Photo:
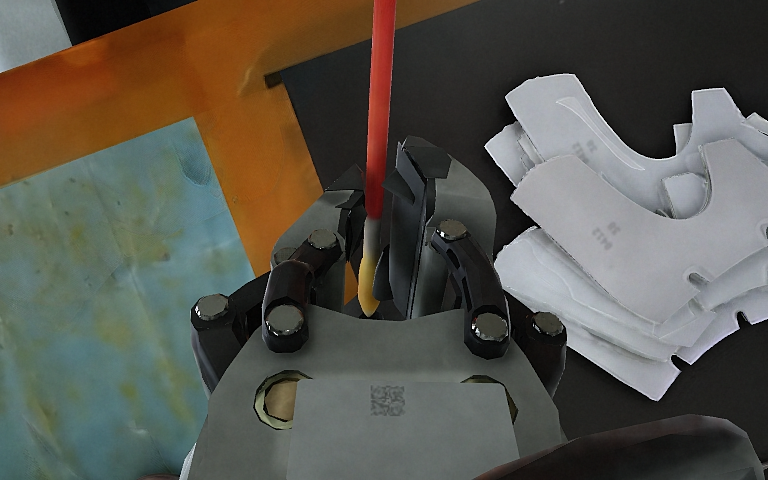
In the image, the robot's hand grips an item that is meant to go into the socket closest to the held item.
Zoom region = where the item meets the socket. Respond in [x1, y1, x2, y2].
[320, 260, 420, 360]
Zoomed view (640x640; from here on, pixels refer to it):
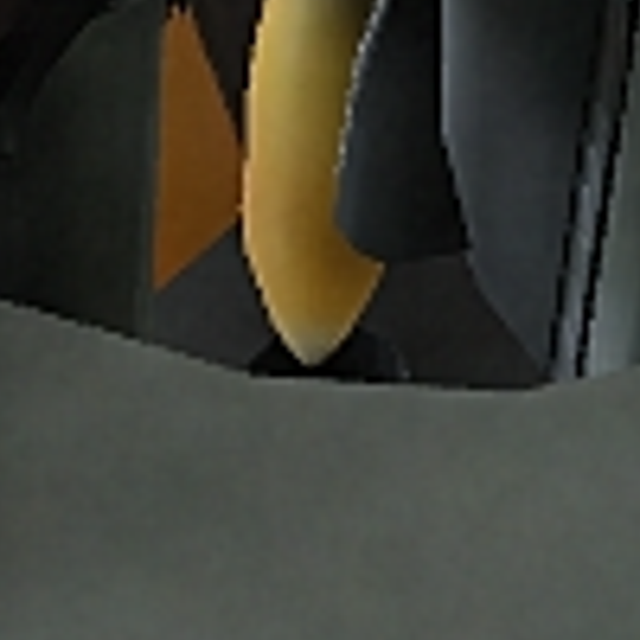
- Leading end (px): (310, 366)
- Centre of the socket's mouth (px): (322, 392)
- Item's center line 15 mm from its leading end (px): (320, 185)
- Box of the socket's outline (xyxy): [236, 324, 409, 463]
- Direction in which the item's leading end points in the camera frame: [-0.06, 0.83, 0.55]
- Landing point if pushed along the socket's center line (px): (312, 374)
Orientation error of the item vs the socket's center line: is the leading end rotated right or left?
Left
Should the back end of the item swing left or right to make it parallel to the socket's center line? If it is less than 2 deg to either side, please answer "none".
Left
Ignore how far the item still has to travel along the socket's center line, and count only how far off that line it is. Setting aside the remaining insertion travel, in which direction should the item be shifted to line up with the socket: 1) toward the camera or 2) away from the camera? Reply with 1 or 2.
1
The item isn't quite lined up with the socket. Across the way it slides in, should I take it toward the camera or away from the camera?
toward
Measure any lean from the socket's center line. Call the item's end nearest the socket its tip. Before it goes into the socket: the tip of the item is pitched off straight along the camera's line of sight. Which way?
Toward the lens
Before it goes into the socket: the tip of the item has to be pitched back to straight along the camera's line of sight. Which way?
Away from the lens
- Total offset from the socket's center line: 0.17 cm
